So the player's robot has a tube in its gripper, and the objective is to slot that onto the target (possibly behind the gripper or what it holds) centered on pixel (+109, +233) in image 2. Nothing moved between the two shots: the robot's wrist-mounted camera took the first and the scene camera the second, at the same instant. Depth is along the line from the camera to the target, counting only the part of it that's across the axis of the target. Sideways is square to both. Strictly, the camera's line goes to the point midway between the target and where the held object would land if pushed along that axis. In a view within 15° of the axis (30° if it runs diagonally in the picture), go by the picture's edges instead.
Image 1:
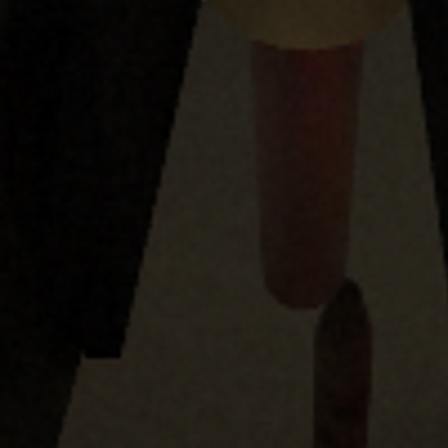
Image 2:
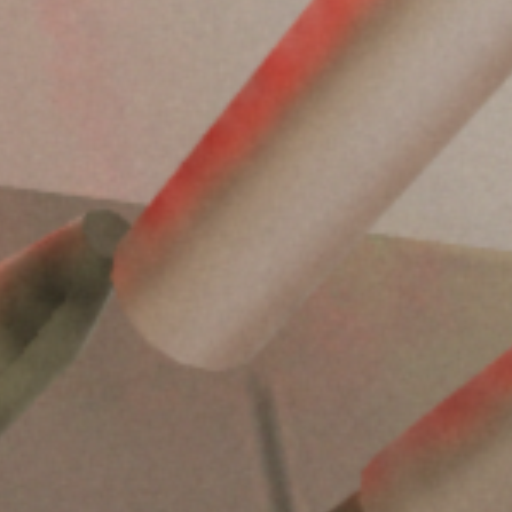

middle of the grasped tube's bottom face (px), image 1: (304, 265)
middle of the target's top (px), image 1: (346, 292)
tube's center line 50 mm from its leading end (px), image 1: (307, 55)
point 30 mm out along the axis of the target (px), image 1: (352, 162)
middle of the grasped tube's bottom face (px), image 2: (190, 294)
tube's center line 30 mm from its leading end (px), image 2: (417, 28)
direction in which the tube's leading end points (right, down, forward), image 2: [-0.38, 0.63, 0.68]
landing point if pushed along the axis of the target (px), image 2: (186, 298)
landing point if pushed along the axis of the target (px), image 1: (304, 268)

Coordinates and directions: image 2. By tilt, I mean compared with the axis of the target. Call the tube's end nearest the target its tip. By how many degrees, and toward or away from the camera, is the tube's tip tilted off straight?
4 degrees, toward the camera.

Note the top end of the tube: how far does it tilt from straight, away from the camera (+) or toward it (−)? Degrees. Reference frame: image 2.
4°

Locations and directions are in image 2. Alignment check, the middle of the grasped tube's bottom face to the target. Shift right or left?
left

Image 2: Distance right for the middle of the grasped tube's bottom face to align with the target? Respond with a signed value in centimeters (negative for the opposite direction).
-0.68

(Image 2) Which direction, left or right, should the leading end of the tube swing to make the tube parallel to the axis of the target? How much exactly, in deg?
left, 4°

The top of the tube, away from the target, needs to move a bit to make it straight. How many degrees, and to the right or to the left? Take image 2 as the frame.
4° to the right

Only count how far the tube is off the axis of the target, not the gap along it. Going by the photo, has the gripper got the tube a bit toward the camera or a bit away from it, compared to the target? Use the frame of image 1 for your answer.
A bit away from the camera, 3.4 mm.

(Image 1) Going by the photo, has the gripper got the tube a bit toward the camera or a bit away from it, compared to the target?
A bit away from the camera, 3.4 mm.

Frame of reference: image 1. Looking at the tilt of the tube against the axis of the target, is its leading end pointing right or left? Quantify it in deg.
left, 1°

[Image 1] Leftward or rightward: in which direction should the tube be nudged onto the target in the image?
Rightward

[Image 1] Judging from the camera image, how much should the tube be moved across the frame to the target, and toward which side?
6.0 mm toward the right
